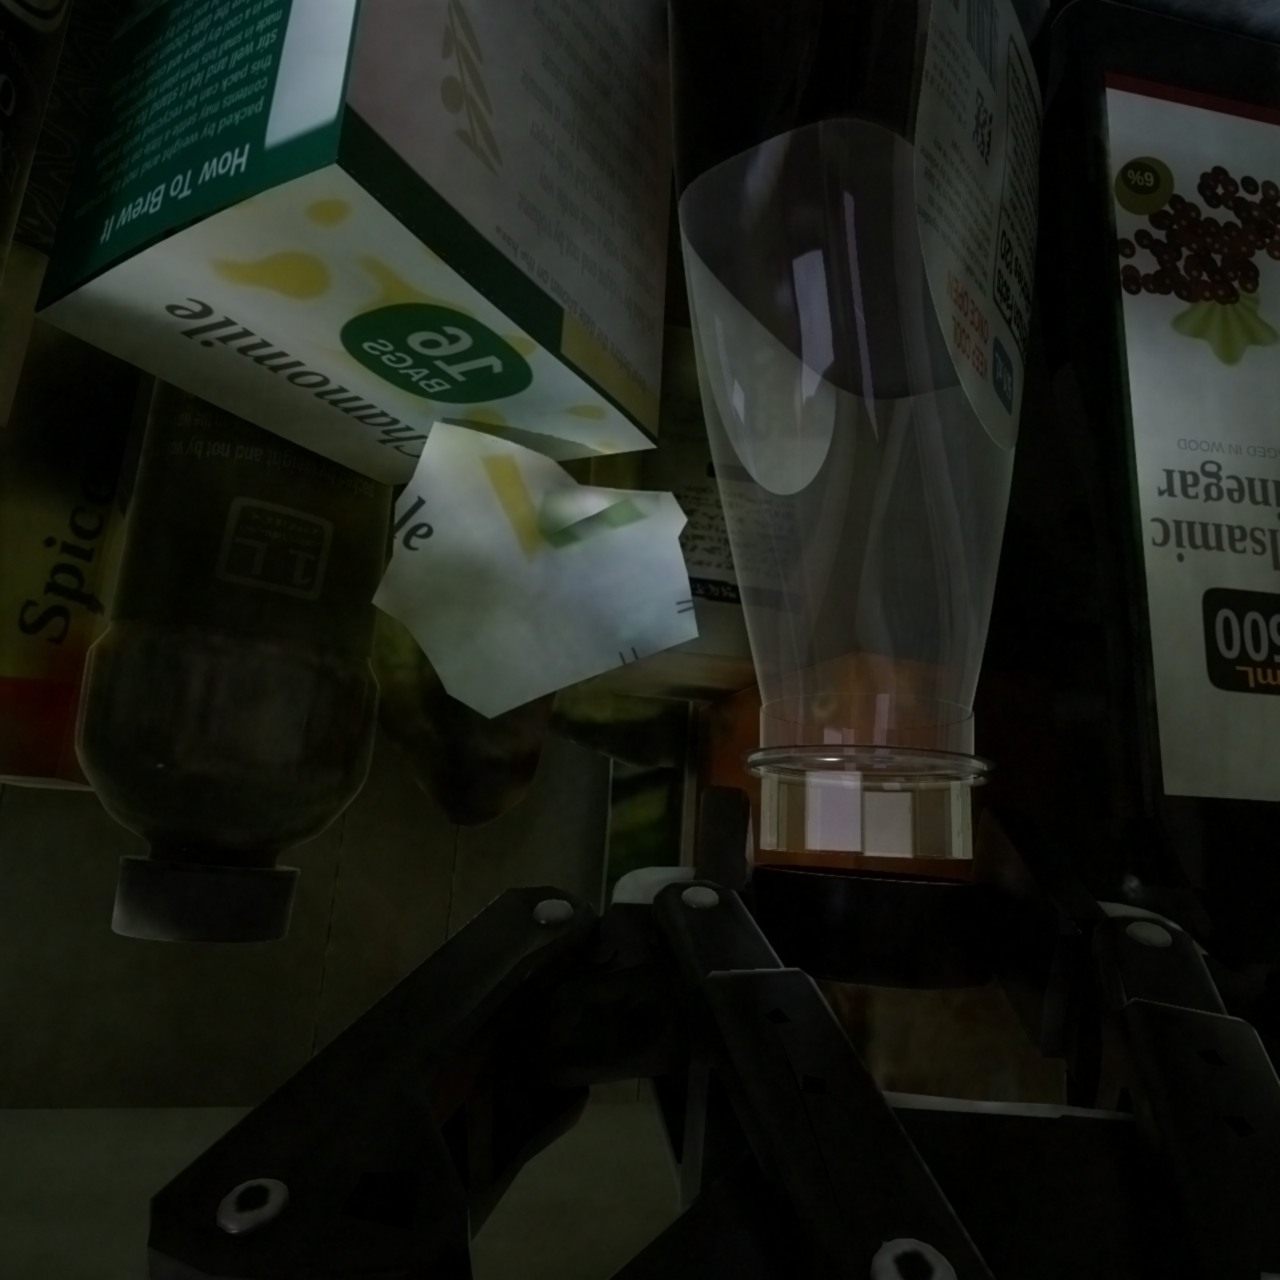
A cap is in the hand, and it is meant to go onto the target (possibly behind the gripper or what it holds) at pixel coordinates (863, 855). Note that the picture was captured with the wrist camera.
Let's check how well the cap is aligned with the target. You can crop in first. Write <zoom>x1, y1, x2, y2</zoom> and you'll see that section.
<zoom>630, 690, 990, 1050</zoom>
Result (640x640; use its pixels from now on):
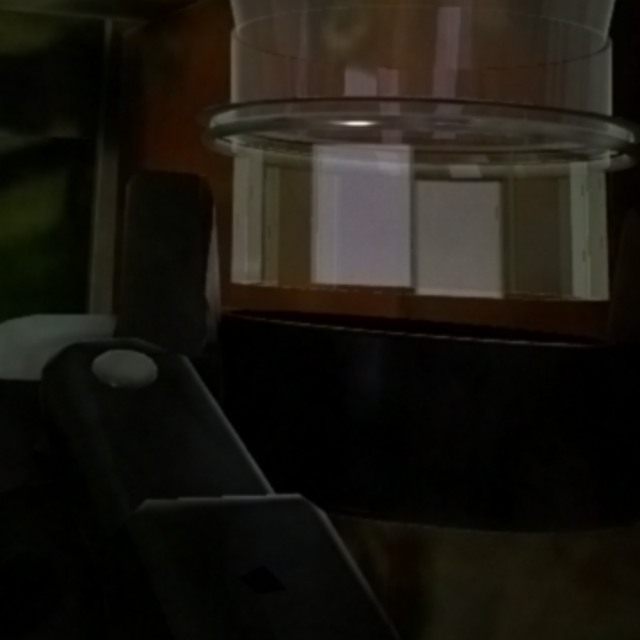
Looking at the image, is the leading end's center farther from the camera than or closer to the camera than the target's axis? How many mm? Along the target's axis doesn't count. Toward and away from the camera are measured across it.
Unclear from this view: probably between 18.0 mm closer and 10.0 mm farther. I'd look again from closer, or from another side.
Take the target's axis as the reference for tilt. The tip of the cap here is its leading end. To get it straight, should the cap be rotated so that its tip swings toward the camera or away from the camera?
Away from the camera
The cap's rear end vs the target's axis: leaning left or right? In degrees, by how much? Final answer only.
0°
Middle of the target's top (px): (414, 293)
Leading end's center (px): (417, 323)
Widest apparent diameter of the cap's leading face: 428 px
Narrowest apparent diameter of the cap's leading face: 21 px
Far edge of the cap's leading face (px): (417, 314)
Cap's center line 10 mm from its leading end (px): (415, 435)
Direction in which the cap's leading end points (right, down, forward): [0.06, -0.98, 0.18]
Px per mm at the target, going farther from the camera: 0.3
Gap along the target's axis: 2.6 mm
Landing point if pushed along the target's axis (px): (417, 294)
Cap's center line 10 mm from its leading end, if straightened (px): (416, 435)
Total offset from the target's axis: 3.3 mm
